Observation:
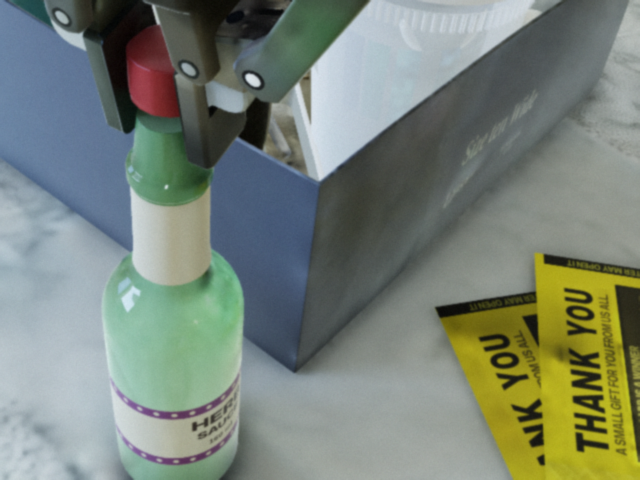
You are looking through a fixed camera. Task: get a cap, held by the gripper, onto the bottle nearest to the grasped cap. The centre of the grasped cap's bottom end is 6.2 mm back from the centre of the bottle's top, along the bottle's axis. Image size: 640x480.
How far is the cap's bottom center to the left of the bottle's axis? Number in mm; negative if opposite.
-1.2
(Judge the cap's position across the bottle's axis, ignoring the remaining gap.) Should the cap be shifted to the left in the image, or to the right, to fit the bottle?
It should be shifted to the left.
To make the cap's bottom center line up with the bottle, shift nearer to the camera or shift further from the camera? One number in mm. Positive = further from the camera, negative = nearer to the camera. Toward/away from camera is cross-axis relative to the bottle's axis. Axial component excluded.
-1.6
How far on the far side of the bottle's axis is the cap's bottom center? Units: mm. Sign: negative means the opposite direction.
1.6
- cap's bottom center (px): (172, 91)
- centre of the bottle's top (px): (168, 113)
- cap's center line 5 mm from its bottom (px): (172, 77)
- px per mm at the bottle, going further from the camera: 2.3
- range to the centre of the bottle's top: 26.3 cm
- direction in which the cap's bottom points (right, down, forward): [-0.10, 0.69, 0.71]
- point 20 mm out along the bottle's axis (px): (166, 53)
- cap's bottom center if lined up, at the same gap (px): (167, 95)
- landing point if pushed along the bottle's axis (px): (172, 109)
